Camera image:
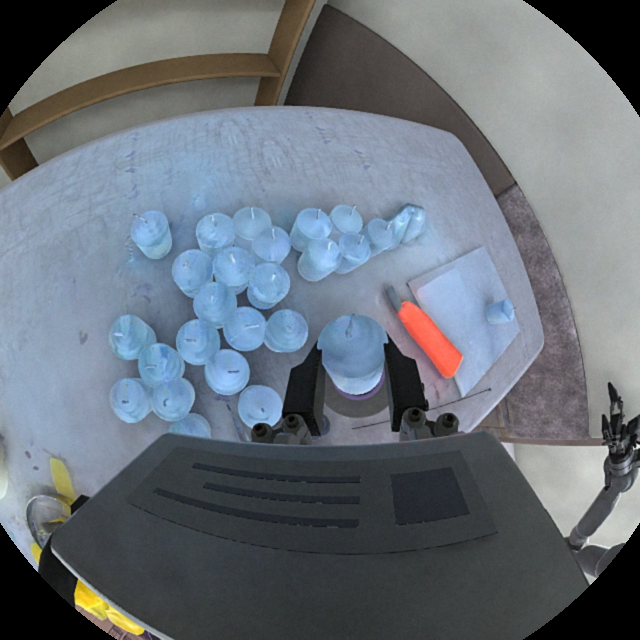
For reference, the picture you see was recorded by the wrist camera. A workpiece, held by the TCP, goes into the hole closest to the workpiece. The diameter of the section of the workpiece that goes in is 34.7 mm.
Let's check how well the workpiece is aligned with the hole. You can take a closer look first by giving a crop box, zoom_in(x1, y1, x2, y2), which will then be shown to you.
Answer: zoom_in(300, 280, 440, 420)
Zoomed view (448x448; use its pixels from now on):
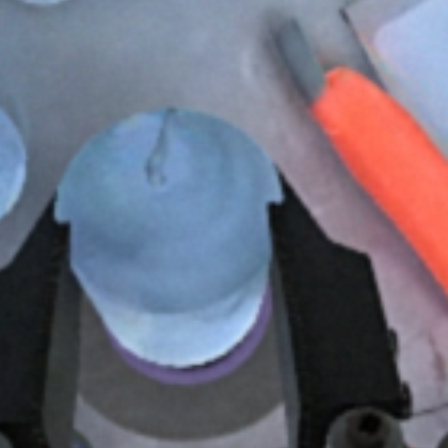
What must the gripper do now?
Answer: Tilt the workpiece's tail end 14° toward the bottom of the picture, pivoting on its leading end. Shift the workpiece 1 mm left and 3 mm toward the top of the picture. Then guide it straight in.
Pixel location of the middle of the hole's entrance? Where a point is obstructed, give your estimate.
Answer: (185, 298)
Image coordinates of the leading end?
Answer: (181, 292)
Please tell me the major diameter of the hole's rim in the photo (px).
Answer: 145 px
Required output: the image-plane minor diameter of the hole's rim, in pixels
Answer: 141 px
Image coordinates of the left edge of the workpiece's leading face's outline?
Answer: (101, 294)
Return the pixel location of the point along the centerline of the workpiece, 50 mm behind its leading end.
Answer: (163, 174)
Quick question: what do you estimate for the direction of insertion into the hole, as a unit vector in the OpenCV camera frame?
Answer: [0.19, 0.31, 0.93]
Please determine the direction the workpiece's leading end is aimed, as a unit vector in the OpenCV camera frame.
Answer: [0.18, 0.54, 0.83]
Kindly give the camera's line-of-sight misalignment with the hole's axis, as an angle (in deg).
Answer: 7°
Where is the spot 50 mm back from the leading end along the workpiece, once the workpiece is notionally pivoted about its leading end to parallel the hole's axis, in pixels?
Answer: (164, 251)
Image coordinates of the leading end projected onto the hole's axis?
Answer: (178, 279)
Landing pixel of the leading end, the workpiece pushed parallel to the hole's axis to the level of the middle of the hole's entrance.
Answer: (188, 308)
